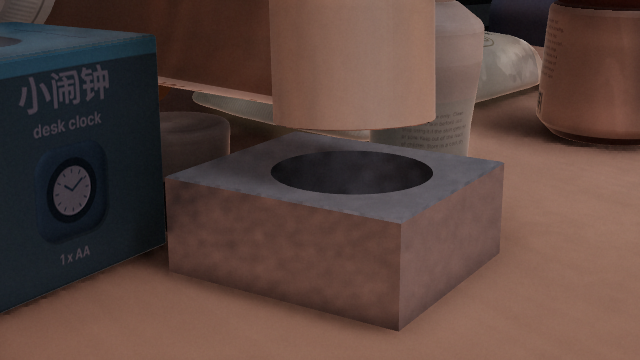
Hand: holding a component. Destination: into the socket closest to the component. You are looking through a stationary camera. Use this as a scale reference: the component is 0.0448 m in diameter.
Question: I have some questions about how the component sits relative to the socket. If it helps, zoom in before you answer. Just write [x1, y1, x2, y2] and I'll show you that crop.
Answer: [260, 0, 530, 270]
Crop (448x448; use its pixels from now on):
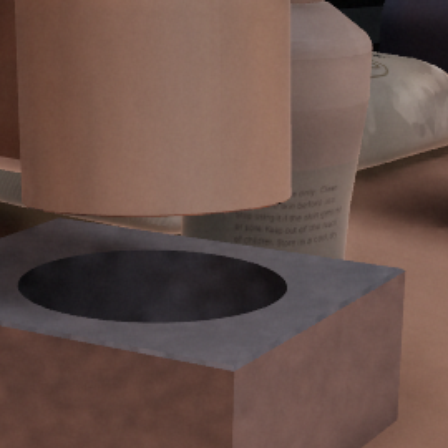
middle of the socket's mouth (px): (151, 283)
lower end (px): (156, 198)
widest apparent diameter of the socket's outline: 269 px
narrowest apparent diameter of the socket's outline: 73 px
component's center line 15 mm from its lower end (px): (154, 108)
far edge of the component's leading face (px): (156, 183)
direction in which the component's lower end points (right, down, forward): [0.03, 0.98, 0.19]
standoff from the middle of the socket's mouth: 15 mm
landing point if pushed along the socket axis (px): (155, 284)
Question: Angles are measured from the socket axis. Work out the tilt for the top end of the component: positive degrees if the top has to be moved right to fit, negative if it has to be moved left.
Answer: +2°
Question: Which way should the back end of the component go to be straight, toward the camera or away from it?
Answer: Toward the camera, by 5°.
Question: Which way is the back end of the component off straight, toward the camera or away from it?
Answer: Away from the camera, by 5°.
